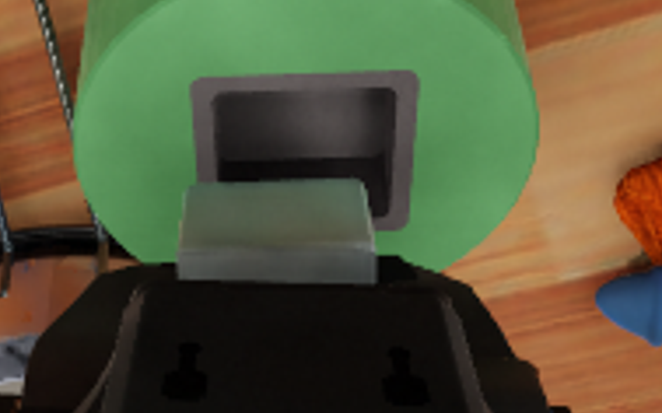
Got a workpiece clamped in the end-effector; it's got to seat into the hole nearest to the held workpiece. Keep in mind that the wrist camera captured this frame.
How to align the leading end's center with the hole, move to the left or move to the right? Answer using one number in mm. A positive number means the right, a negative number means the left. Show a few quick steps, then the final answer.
Leading end at (276, 259), hole at (304, 158)
Gap along the axis ≈ 16.9 mm
Pushed straight in, it lands at (274, 177)
Its miss has a component of 30.8 px to the left
Scale that way ≈ 6.71 px/mm
Offset = 30.8 / 6.71 = 4.6 mm
Answer: +4.6

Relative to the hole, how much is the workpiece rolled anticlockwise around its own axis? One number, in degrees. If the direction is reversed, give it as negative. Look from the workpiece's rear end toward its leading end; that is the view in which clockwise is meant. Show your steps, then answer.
Across its leading end, its midline runs from (188, 262) to (364, 256)
Matched to the hole, that would run from (188, 261) to (364, 257)
So it's rolled about 1° anticlockwise
Answer: +1

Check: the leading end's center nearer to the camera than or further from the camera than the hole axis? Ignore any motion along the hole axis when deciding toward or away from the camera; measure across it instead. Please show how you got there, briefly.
Leading end at (276, 259), hole at (304, 158)
Gap along the axis ≈ 16.9 mm
Pushed straight in, it lands at (274, 177)
Its miss has a component of 17.1 px further from the camera
Scale that way ≈ 4.91 px/mm
Offset = 17.1 / 4.91 = 3.5 mm
Answer: Further

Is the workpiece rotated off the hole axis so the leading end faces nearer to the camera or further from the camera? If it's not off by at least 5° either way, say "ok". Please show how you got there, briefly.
Leading end at (276, 259)
10 mm back along its center line: (276, 290)
If it were straight, that would be at (277, 312)
The difference has a component of 18.5 px nearer to the camera
At about 4.83 px/mm, that's 18.5 / 4.83 = 3.8 mm
Its rear end leans asin(3.8 / 10) = 22° that way, so its leading end points further from the camera
Answer: Further
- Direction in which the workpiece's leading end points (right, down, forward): [0.03, -0.44, 0.90]
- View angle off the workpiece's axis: 25°
